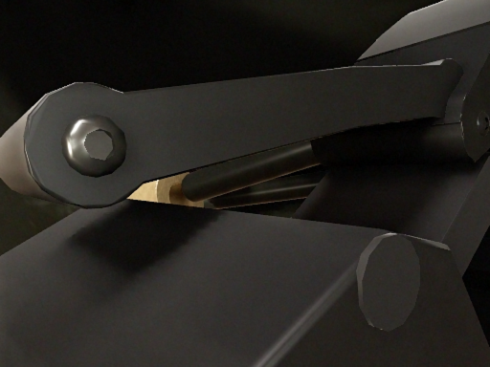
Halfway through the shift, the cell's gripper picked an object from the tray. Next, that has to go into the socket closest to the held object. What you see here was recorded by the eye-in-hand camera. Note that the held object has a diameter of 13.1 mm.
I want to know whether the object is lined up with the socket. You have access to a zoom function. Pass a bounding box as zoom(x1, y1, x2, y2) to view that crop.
zoom(130, 120, 270, 260)
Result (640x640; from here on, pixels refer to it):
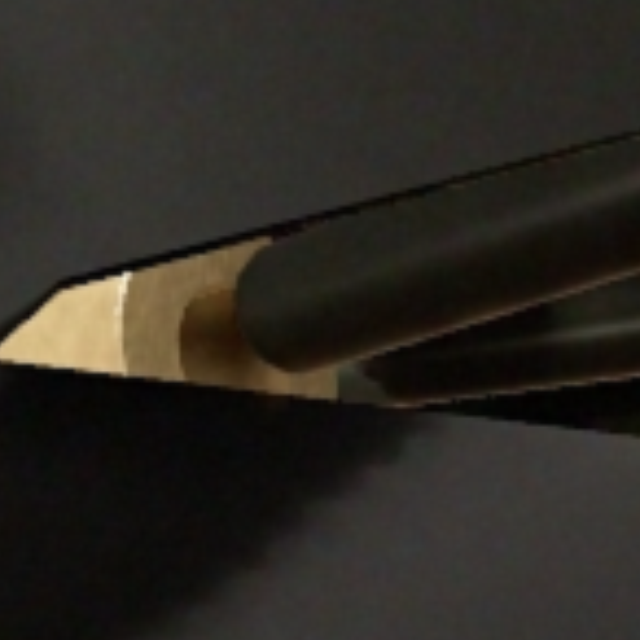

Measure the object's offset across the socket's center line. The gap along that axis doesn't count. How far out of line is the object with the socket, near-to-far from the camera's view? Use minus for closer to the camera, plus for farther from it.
-1.8 mm

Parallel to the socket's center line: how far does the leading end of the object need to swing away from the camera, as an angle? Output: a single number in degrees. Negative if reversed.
-1

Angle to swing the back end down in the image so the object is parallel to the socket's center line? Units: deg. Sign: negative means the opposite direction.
1

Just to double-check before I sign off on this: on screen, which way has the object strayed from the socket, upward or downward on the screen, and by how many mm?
Upward, 3.0 mm

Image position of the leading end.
(277,313)

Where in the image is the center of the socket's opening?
(235,358)

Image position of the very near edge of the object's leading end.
(233,326)

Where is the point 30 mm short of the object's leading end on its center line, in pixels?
(520,229)

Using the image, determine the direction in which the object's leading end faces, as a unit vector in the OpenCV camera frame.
[-0.79, 0.25, 0.56]

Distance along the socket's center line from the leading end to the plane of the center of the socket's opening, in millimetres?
8.3 mm

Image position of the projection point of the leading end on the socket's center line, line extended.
(297,339)

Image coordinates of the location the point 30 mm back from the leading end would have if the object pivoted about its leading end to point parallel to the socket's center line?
(526,234)

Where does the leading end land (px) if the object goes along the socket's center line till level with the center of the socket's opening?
(215,333)

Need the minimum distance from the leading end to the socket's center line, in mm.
3.5 mm

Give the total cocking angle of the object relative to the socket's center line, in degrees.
2°
